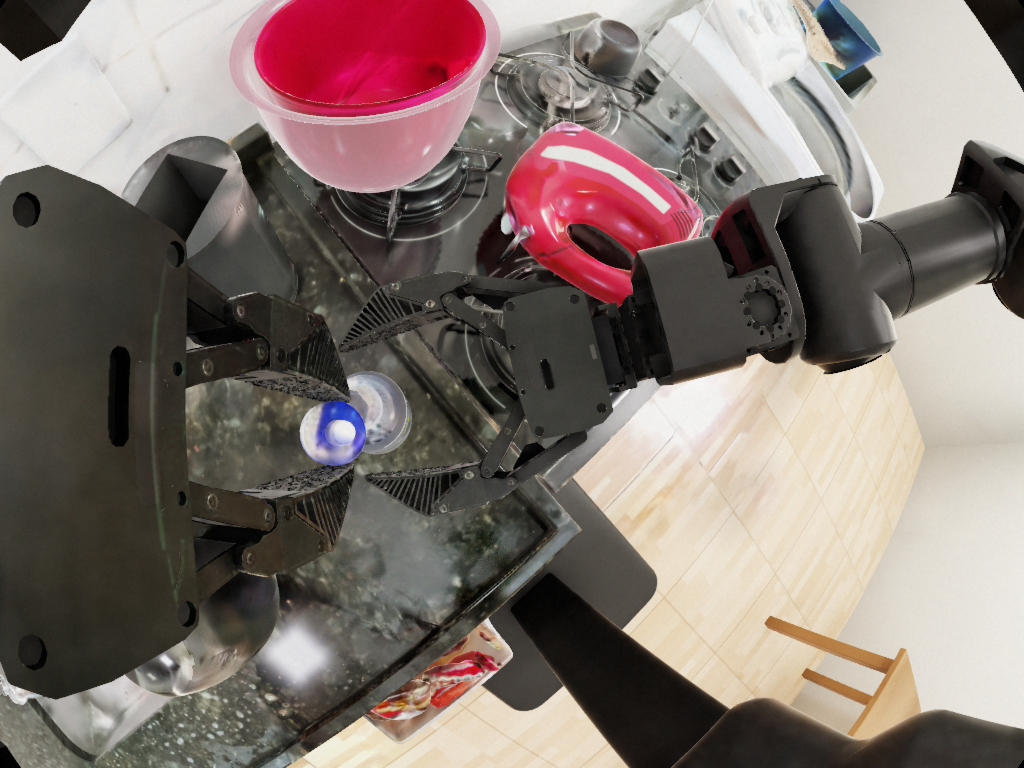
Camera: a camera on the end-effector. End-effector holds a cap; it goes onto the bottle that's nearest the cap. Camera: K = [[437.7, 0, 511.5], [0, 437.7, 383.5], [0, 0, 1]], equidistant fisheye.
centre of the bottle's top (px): (345, 411)
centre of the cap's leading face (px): (329, 433)
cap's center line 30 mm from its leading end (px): (343, 432)
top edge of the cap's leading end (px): (330, 402)
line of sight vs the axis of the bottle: 8°
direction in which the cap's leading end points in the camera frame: [-0.59, 0.12, 0.80]

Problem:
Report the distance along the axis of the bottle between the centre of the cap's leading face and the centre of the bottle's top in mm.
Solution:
Hard to tell from nearly end-on: probably 18 to 43 mm. A side view would settle it.
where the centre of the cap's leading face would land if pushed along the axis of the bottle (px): (335, 433)
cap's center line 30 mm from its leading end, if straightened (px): (318, 433)

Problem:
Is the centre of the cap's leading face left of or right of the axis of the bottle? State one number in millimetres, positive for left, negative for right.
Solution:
5.0

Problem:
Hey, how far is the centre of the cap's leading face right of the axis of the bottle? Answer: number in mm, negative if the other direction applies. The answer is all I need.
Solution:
-5.0

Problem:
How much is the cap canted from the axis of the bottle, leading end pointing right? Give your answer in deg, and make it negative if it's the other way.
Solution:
-21

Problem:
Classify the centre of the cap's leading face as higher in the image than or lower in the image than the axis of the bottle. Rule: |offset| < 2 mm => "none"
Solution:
lower

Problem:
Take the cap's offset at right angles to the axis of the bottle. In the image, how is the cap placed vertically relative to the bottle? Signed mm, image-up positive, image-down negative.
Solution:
-12.4 mm
